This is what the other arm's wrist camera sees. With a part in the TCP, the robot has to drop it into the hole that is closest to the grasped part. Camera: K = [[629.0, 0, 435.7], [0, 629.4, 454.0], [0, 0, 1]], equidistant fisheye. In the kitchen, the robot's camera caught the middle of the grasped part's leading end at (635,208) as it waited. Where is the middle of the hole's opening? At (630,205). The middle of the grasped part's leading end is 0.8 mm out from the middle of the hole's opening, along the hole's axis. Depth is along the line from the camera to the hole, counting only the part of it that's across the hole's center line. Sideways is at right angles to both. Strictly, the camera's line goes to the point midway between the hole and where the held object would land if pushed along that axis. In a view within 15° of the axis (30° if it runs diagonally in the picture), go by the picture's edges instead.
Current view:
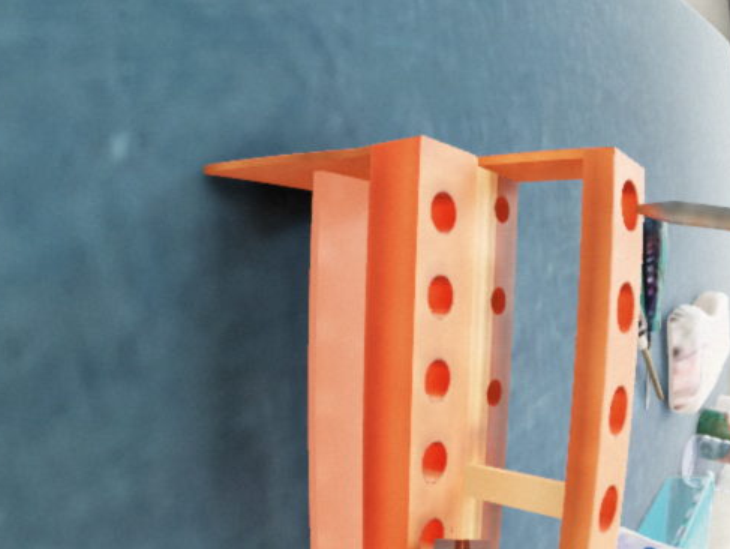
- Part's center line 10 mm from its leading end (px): (676,212)
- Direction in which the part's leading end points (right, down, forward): [-0.92, -0.16, 0.37]
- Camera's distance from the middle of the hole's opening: 15.6 cm
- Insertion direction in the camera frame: [-0.80, -0.16, 0.57]
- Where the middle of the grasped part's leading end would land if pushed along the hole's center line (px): (632,208)
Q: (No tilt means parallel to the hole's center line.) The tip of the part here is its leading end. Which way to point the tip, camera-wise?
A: Away from the camera.
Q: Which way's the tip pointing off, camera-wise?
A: Toward the camera.
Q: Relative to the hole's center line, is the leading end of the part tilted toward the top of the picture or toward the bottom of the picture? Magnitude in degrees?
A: Up, 5°
